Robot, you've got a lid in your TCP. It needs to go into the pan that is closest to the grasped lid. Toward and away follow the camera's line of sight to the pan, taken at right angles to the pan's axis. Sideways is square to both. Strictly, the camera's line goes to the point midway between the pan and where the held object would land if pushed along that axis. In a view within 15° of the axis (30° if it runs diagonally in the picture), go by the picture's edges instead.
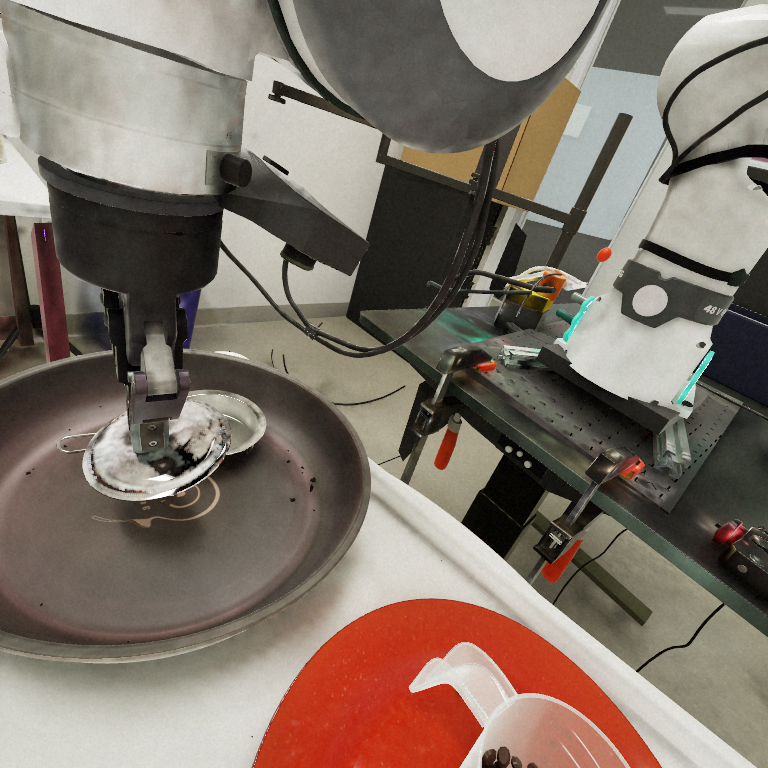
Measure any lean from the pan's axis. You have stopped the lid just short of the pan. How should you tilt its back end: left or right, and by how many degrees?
Right, 13°
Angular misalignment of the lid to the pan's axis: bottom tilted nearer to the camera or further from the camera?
Further
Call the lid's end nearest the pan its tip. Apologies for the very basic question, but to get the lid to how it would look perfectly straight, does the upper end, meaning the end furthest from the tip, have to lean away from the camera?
Yes
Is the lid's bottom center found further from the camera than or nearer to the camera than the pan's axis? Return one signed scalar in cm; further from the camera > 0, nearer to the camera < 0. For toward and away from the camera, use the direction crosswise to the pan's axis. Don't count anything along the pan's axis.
-1.4
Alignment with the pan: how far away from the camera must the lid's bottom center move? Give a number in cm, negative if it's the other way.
1.4
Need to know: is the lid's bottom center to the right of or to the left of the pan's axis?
Left
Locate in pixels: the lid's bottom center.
(161, 444)
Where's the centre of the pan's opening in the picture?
(181, 445)
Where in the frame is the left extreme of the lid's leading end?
(83, 457)
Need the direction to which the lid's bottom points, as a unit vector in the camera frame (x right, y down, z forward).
[-0.10, 0.76, 0.64]
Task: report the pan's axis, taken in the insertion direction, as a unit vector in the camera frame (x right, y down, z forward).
[-0.28, 0.83, 0.48]
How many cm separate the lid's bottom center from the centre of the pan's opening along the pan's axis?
1.4 cm
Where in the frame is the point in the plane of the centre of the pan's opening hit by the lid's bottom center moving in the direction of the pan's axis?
(161, 458)
